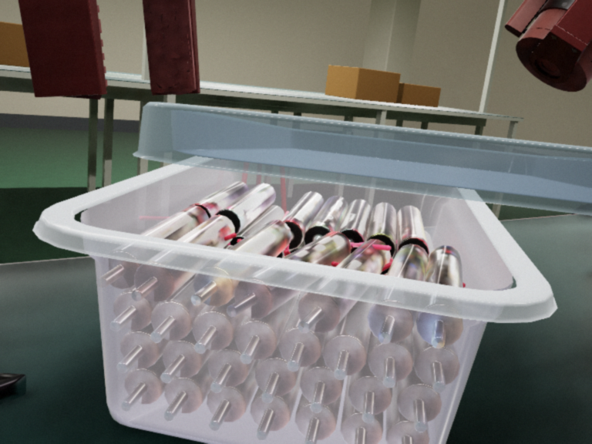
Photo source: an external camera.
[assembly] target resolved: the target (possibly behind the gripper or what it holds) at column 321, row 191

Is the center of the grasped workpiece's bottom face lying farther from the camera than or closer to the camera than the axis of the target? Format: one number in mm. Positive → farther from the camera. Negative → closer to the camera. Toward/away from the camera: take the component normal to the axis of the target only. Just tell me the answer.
-13.0
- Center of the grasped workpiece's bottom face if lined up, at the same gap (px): [326, 155]
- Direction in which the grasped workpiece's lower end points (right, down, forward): [-0.11, 0.98, 0.15]
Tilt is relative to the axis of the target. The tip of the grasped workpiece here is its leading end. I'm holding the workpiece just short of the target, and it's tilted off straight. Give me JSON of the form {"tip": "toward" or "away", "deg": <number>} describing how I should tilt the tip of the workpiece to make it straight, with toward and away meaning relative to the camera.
{"tip": "away", "deg": 6}
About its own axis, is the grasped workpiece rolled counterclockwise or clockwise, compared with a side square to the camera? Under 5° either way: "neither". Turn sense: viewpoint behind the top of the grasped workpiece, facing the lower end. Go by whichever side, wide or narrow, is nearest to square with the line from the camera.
neither
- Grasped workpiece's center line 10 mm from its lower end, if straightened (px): [419, 141]
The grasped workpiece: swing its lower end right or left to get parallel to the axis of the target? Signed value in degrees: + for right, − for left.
-1
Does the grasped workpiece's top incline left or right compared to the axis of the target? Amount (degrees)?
1° left
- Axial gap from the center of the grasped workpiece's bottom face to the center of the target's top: 12.6 mm
